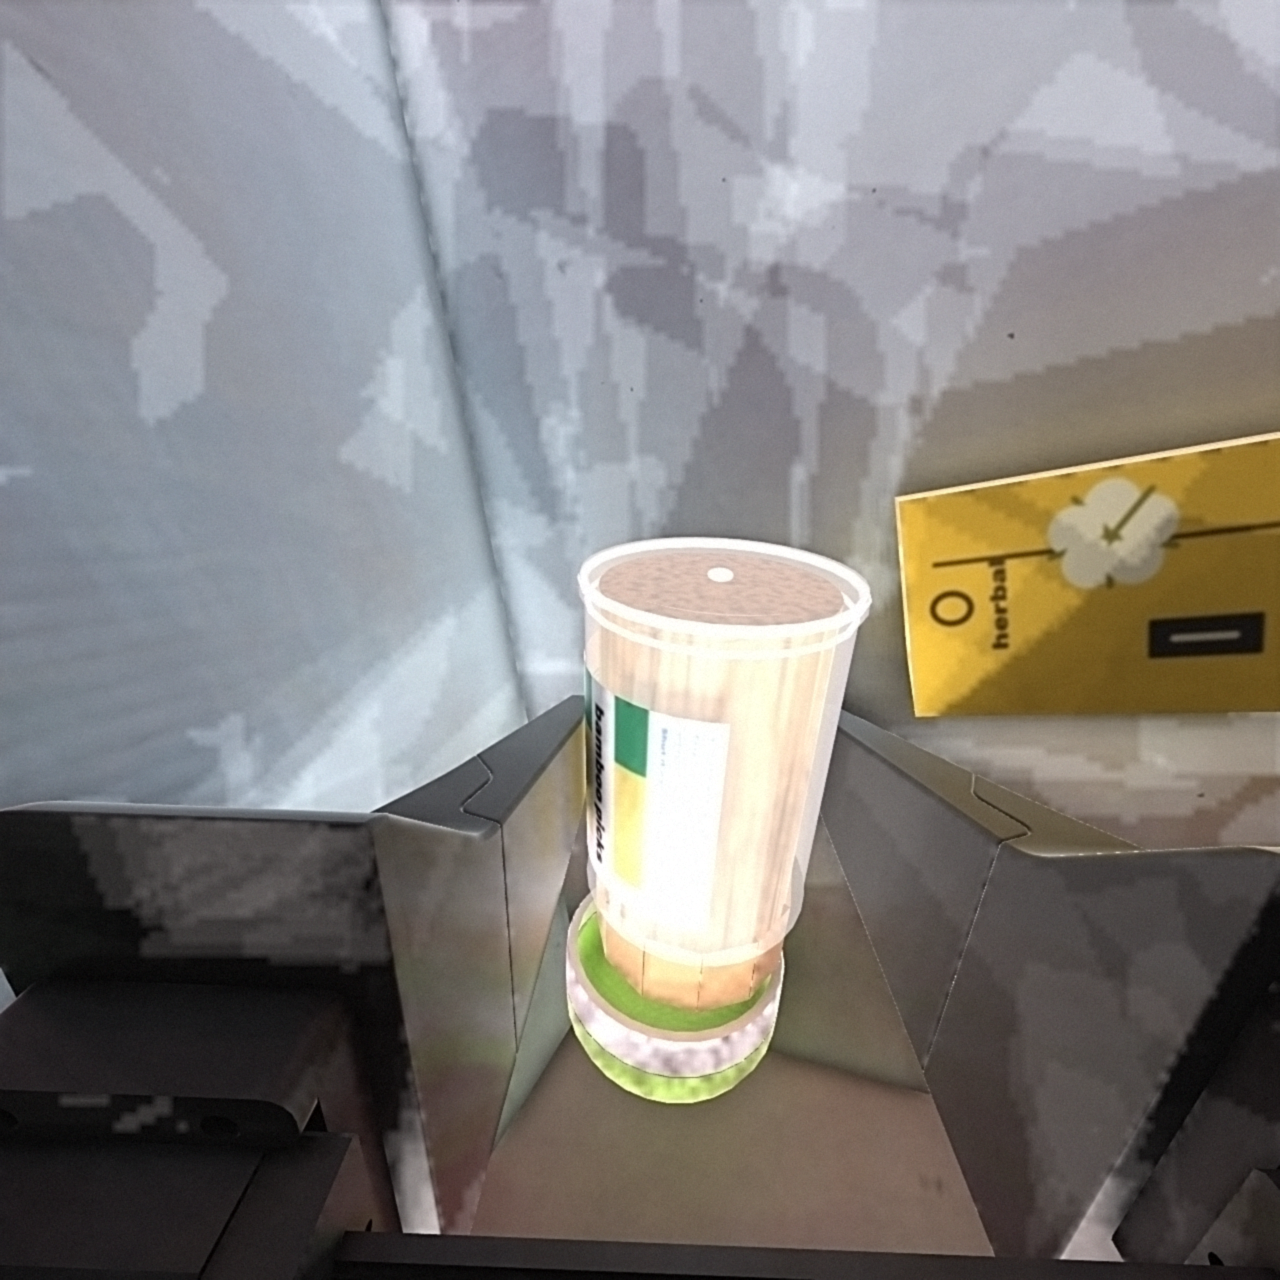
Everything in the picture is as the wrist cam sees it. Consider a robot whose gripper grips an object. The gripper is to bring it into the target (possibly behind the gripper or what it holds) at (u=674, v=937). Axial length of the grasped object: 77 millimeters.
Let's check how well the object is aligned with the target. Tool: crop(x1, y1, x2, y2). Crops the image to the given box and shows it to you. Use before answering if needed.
crop(370, 480, 1080, 1190)
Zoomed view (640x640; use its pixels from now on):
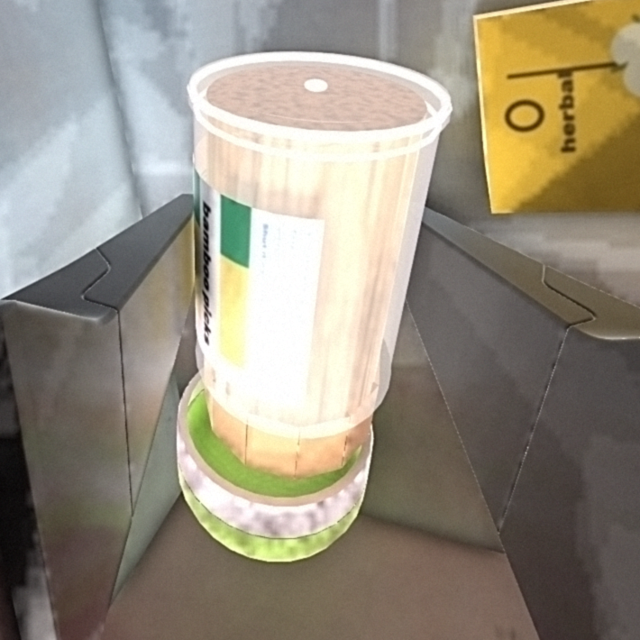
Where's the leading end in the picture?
(287, 393)
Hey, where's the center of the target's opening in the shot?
(274, 411)
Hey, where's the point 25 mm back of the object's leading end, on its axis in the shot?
(295, 313)
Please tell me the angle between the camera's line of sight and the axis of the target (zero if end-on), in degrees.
45
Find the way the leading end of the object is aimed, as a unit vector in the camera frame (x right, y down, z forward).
[-0.03, 0.91, 0.41]
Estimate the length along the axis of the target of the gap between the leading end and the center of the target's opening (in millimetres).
3.0
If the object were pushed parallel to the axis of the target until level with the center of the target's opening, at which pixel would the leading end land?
(286, 403)
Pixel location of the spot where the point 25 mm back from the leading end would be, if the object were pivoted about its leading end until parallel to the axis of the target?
(296, 303)
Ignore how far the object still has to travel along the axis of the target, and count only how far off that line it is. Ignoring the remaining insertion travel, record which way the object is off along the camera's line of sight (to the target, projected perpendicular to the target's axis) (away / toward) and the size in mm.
Away, 2.9 mm
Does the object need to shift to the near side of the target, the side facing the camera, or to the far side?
near
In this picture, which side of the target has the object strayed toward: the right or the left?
It has strayed toward the right.
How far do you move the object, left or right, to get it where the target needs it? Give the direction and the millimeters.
2.6 mm left
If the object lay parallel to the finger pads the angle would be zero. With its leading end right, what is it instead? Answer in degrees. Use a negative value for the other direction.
0
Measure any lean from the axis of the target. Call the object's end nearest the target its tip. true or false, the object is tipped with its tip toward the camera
false
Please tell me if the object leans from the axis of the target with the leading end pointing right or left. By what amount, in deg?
0°
